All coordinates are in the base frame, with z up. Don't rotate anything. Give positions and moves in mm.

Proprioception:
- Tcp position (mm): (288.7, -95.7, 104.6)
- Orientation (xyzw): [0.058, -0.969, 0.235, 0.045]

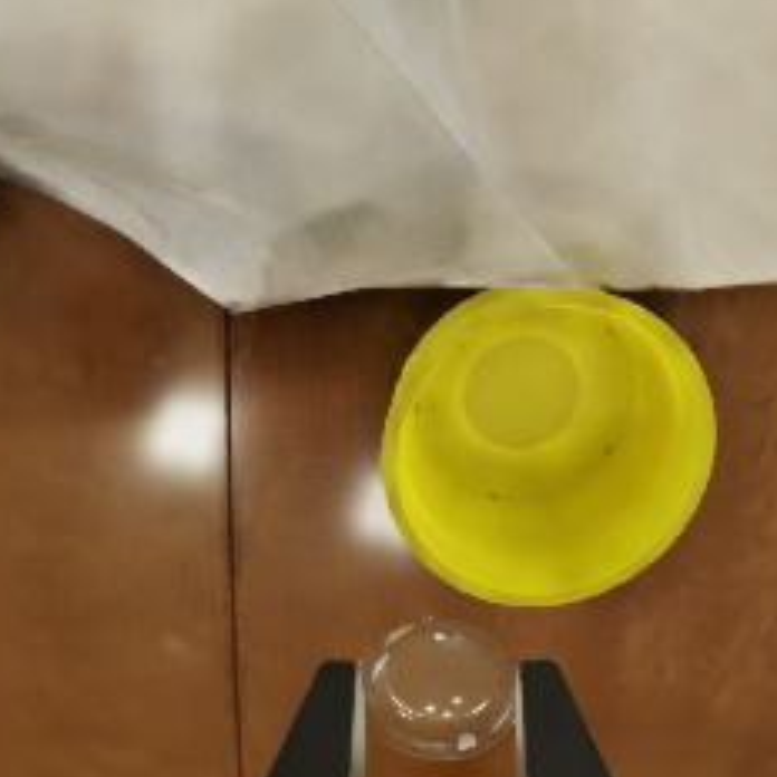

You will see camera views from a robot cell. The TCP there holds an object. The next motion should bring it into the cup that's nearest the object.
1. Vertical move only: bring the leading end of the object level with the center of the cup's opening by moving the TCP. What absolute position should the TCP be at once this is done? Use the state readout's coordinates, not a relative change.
(288.7, -95.7, 38.2)
